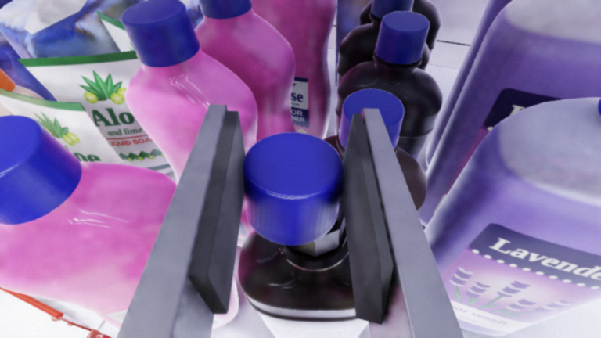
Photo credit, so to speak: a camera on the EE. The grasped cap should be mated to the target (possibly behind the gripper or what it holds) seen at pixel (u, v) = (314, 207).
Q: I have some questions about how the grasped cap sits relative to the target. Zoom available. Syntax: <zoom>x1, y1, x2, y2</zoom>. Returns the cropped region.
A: <zoom>200, 140, 380, 320</zoom>
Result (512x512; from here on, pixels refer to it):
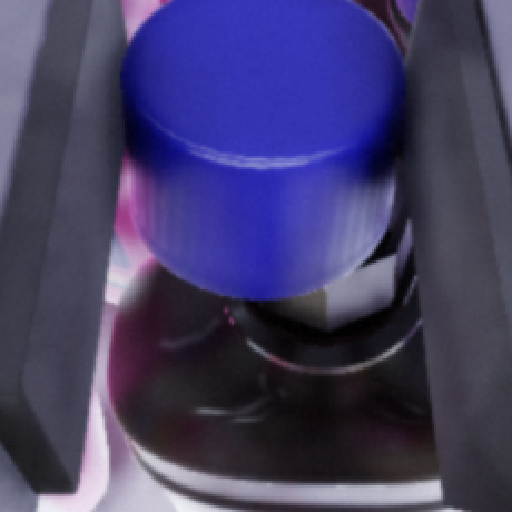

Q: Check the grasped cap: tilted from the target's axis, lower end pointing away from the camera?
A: No

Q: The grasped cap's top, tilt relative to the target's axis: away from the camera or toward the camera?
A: Away

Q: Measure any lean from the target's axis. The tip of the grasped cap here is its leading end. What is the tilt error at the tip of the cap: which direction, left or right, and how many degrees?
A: Left, 5°

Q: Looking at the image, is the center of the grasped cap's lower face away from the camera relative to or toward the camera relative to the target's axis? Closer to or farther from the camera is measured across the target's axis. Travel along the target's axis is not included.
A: Toward

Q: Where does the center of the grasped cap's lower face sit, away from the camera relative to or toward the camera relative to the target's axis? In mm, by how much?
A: Toward, 5 mm

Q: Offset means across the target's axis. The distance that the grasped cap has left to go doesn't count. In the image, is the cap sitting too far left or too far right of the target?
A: Left

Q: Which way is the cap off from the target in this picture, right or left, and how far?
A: Left, 7 mm
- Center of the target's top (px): (323, 192)
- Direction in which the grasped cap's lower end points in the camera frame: [-0.04, 0.73, 0.68]
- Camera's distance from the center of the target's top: 10.6 cm
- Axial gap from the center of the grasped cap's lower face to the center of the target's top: 10 mm
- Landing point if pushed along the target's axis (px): (266, 234)
